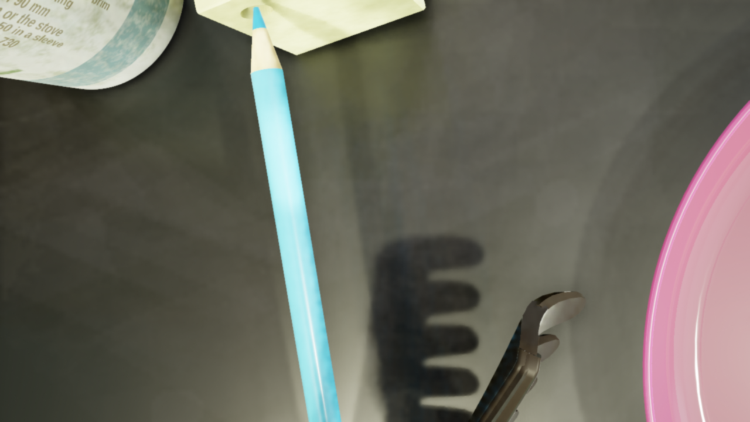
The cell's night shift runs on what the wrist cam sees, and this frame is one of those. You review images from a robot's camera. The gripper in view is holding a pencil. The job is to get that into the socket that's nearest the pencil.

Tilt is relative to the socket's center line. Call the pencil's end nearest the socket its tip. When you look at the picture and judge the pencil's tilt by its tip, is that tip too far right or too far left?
The tip is too far right.
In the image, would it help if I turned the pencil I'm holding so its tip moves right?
No
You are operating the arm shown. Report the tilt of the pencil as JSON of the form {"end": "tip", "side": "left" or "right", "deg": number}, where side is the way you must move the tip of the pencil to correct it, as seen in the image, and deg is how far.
{"end": "tip", "side": "left", "deg": 3}
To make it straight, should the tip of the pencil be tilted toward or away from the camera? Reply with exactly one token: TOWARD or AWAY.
AWAY
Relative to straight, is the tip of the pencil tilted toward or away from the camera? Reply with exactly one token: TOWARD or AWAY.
TOWARD
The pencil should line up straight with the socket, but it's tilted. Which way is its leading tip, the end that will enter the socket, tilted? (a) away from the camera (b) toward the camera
b
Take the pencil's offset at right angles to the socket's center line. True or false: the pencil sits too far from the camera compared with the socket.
False
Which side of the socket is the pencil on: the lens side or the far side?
the lens side
